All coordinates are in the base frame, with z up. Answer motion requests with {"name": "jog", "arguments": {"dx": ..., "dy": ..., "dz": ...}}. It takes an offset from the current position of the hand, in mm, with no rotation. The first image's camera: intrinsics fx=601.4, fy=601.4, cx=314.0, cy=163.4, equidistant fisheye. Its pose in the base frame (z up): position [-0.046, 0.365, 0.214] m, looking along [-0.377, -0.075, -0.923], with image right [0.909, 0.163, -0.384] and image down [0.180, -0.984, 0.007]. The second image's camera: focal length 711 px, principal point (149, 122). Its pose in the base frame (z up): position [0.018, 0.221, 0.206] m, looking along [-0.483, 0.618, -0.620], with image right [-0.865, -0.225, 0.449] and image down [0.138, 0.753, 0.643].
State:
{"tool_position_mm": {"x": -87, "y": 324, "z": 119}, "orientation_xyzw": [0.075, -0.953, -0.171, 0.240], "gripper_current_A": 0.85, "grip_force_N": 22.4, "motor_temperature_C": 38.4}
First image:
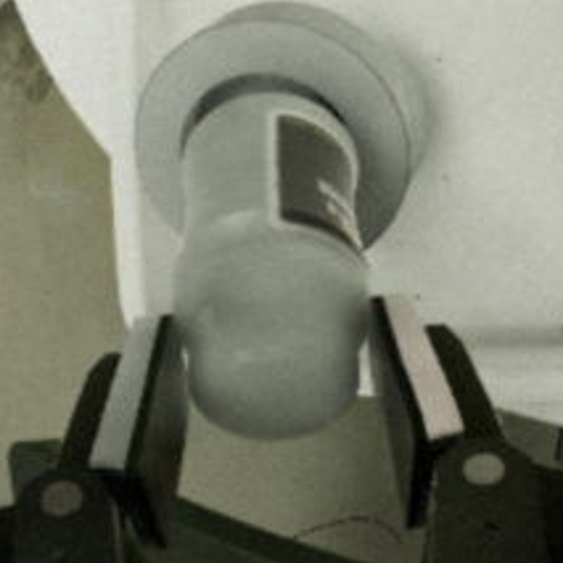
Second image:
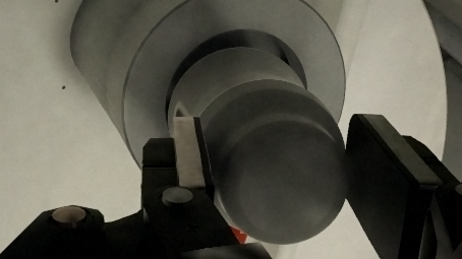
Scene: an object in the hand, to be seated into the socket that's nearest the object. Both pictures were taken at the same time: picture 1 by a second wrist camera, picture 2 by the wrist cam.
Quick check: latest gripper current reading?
0.85 A
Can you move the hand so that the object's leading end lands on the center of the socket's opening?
{"name": "jog", "arguments": {"dx": -6, "dy": 2, "dz": -8}}
